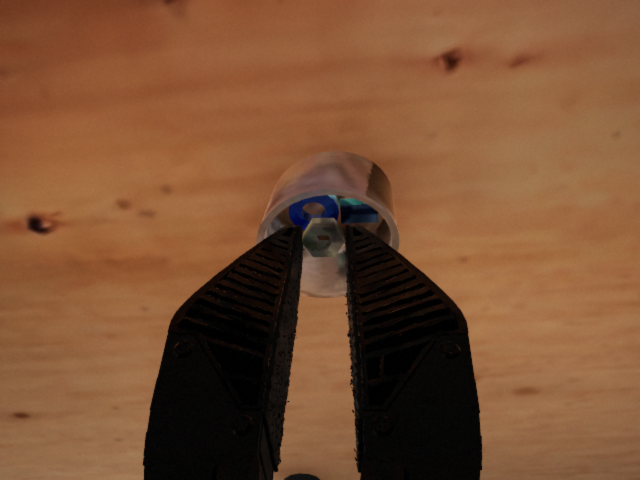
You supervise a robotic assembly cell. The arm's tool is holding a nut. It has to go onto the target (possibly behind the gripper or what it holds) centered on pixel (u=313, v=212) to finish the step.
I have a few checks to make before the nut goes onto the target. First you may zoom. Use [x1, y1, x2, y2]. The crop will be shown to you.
[270, 160, 400, 290]
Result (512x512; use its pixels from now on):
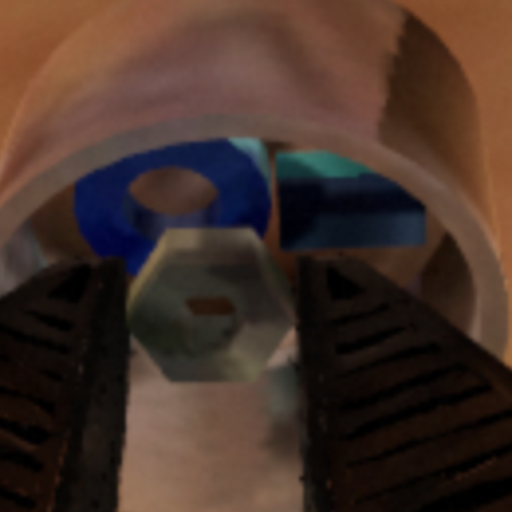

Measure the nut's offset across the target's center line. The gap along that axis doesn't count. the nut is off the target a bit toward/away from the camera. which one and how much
away, 2 mm

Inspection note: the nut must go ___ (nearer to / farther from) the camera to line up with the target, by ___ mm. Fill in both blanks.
Nearer to, 2 mm
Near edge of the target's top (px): x=174, y=126
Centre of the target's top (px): x=172, y=207
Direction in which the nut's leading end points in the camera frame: [0.04, -0.58, 0.81]
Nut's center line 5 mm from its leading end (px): x=209, y=325
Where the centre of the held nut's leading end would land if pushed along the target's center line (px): x=212, y=232
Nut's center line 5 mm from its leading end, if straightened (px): x=211, y=329

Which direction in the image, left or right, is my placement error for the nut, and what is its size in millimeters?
Right, 3 mm

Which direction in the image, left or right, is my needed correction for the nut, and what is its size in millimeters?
Left, 3 mm
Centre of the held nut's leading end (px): x=211, y=287

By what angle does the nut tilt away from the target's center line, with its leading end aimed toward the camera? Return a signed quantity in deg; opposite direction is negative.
-5

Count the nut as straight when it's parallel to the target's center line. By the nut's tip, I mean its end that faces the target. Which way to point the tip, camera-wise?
Toward the camera.
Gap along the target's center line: 7 mm
